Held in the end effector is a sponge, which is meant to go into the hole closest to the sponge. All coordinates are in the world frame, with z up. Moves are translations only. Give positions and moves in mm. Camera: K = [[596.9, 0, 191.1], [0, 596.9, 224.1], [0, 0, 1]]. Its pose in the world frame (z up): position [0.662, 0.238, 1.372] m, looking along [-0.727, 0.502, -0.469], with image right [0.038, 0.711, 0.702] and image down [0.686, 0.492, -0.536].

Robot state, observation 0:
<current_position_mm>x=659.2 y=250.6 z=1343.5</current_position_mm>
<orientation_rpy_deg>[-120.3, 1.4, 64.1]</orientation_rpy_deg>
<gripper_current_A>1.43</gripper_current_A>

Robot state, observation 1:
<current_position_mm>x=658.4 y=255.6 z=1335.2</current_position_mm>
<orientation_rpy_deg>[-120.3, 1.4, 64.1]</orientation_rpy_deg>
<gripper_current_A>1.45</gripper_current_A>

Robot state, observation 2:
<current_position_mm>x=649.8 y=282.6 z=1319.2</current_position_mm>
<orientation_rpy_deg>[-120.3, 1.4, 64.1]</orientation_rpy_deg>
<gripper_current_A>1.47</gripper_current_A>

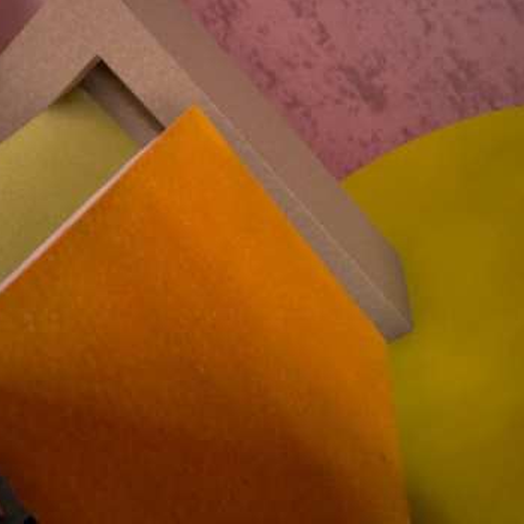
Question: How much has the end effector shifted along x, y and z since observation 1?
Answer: x=-8.6 y=27.0 z=-16.0

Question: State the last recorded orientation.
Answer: [-120.3, 1.4, 64.1]

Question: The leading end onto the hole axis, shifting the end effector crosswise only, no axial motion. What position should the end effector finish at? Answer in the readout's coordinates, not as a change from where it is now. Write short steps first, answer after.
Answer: Now at x=649.8 y=282.6 z=1319.2
Move by x=-7.0 y=-20.4 z=-15.4
x: 649.8 - 7.0 = 642.8
y: 282.6 - 20.4 = 262.2
z: 1319.2 - 15.4 = 1303.8
Final answer: x=642.8 y=262.2 z=1303.8
